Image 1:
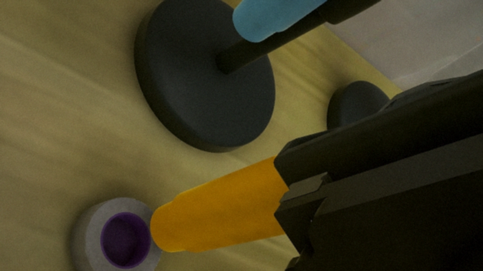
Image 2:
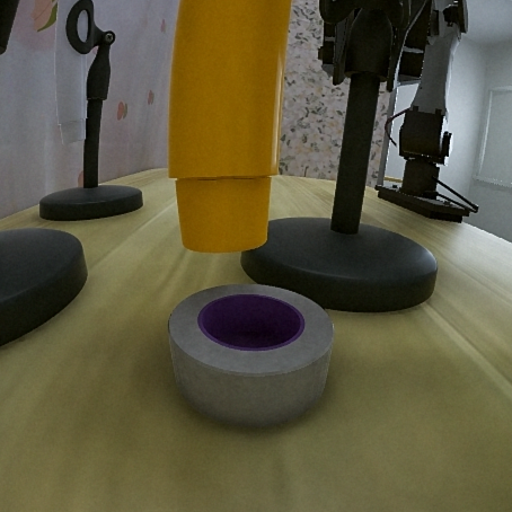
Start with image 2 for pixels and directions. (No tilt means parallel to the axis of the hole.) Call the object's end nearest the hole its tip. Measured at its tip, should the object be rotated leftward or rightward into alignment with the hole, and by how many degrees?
Leftward, 5°

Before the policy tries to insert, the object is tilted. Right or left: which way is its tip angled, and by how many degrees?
Right, 5 degrees

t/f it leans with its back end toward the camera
false

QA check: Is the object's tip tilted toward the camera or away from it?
The tip is tilted 4° toward the camera.

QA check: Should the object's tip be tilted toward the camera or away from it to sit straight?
The tip should be tilted 4° away from the camera.

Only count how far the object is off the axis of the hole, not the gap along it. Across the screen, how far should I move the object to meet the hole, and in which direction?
8 mm to the right

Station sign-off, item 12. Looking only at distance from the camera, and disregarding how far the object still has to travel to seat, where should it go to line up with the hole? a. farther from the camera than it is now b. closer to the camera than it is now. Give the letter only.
b

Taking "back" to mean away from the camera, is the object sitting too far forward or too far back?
too far back

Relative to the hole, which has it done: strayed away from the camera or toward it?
away
